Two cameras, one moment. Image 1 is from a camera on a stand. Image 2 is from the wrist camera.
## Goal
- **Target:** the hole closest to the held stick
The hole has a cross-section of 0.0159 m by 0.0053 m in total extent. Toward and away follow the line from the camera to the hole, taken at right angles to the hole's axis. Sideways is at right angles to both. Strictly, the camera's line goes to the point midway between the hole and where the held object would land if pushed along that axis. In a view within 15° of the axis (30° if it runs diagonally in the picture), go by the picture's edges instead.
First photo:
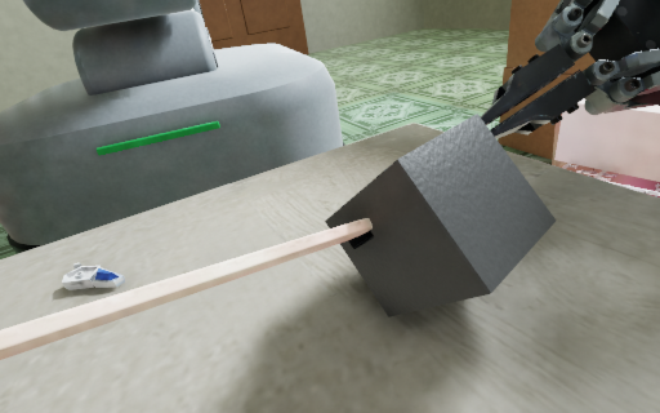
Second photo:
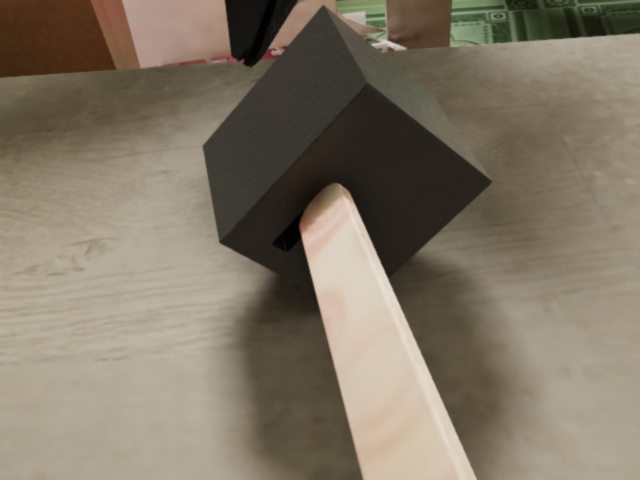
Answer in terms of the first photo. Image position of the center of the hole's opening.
(359, 237)
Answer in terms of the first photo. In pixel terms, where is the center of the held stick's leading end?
(366, 226)
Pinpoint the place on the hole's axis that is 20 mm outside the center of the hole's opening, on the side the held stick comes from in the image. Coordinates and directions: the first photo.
(320, 265)
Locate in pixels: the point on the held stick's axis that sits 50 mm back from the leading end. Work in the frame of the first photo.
(232, 270)
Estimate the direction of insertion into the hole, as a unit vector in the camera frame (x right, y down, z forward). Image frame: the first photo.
[0.73, -0.43, 0.54]
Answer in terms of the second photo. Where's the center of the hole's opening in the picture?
(299, 227)
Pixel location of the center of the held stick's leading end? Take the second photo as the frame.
(320, 200)
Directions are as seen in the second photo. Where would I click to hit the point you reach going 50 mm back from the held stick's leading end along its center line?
(357, 310)
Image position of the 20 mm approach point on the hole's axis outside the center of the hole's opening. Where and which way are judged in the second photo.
(316, 281)
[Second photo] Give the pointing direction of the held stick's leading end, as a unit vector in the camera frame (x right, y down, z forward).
[-0.13, -0.44, 0.89]
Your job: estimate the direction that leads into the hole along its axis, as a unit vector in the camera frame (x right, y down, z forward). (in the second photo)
[-0.21, -0.62, 0.76]
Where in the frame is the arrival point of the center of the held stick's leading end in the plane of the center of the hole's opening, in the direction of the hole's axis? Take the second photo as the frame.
(319, 196)
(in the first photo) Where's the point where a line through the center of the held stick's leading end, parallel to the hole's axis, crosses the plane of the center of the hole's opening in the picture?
(369, 224)
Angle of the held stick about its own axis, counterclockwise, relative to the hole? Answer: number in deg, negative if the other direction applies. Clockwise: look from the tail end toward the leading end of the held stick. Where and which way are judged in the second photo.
-2
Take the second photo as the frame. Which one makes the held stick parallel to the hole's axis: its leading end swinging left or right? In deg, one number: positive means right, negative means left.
-1
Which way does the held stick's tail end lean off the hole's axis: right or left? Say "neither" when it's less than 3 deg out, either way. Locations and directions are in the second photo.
neither
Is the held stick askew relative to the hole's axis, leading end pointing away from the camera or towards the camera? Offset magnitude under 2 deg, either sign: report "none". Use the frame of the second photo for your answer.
Away
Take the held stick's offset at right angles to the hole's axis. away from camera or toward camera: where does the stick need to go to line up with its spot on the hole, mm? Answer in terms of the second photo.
away from camera, 7 mm
